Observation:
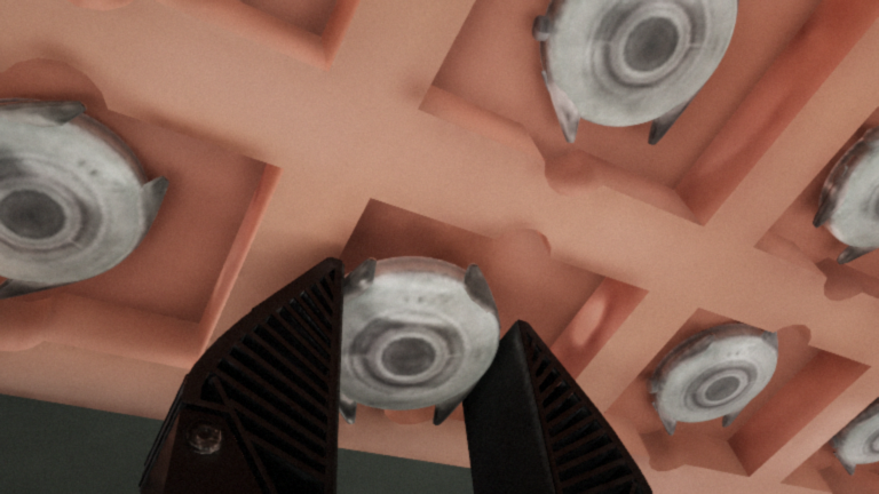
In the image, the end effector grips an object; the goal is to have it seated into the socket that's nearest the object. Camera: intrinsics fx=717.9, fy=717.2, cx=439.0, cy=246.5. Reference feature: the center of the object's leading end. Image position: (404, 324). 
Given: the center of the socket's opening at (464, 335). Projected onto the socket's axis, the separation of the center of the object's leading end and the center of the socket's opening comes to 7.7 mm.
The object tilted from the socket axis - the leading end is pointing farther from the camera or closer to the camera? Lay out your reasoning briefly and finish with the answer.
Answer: If it were straight, the object would be seen about 46° from end-on
It's seen about 43° from end-on
Its tail end leans 46 - 43 = 3° closer to the camera, so its leading end points farther from the camera
Final answer: Farther

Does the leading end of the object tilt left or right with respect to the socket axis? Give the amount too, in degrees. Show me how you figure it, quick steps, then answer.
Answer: Leading end at (404, 324)
10 mm back along its center line: (408, 355)
If it were straight, that would be at (412, 356)
The difference has a component of 3.8 px left
At about 4.61 px/mm, that's 3.8 / 4.61 = 0.8 mm
Its tail end leans asin(0.8 / 10) = 5° that way, so its leading end points right
Final answer: Right, 5 degrees

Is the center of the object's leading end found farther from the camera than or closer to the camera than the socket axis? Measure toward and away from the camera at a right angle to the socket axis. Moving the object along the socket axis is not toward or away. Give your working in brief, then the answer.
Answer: Leading end at (404, 324), socket at (464, 335)
Gap along the axis ≈ 7.7 mm
Pushed straight in, it lands at (399, 301)
Its miss has a component of 50.8 px closer to the camera
Scale that way ≈ 2.84 px/mm
Offset = 50.8 / 2.84 = 17.9 mm
Final answer: Closer

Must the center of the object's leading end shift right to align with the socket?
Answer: Yes

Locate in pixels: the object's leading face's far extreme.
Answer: (423, 384)

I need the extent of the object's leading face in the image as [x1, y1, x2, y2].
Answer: [312, 251, 494, 387]

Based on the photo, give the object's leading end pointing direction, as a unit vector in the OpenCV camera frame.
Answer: [-0.11, -0.59, 0.80]

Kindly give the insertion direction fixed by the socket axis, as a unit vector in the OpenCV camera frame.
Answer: [-0.21, -0.62, 0.76]
